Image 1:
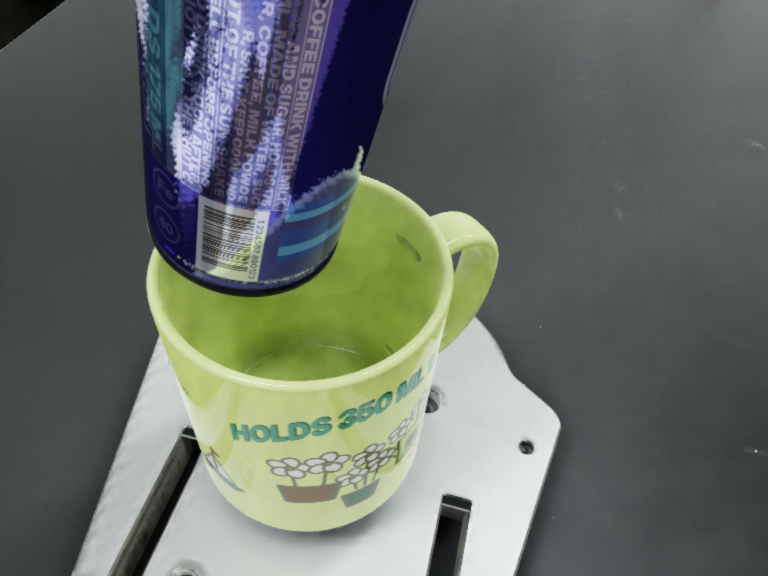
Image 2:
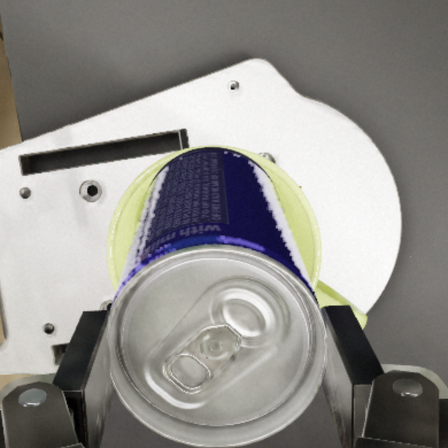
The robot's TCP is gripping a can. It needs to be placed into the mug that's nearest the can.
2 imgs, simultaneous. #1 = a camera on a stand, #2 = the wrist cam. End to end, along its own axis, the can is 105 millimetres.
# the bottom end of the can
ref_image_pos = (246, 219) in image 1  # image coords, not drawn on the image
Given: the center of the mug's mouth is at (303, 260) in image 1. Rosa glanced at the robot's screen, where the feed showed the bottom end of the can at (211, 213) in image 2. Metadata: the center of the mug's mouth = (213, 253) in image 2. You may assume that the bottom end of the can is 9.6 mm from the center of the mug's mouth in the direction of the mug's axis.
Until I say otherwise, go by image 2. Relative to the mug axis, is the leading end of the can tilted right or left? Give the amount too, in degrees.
right, 1°
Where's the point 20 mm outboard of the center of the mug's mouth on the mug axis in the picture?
(215, 261)
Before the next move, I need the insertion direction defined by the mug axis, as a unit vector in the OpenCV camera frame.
[0.03, -0.07, 1.00]
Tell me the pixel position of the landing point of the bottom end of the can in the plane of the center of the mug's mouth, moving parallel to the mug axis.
(211, 211)
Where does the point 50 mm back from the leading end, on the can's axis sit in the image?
(212, 263)
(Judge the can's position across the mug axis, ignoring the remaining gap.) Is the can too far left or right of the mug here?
left
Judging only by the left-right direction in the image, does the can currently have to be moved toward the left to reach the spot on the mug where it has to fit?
No
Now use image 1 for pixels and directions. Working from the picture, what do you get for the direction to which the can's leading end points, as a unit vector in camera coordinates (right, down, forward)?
[-0.26, 0.55, 0.79]
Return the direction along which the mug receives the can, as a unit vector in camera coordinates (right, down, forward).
[-0.06, 0.66, 0.75]
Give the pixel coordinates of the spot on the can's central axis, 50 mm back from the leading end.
(267, 71)
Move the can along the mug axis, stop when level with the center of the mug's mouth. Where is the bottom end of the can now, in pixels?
(249, 244)
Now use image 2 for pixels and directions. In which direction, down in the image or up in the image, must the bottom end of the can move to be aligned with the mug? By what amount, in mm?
down, 17 mm
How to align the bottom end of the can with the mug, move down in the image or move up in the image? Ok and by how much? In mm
down, 17 mm
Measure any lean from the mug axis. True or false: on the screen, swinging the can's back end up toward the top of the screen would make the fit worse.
False
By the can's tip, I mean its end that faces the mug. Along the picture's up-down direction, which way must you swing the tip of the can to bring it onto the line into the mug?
Downward
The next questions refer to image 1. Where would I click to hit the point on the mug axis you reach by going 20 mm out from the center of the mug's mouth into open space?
(301, 207)
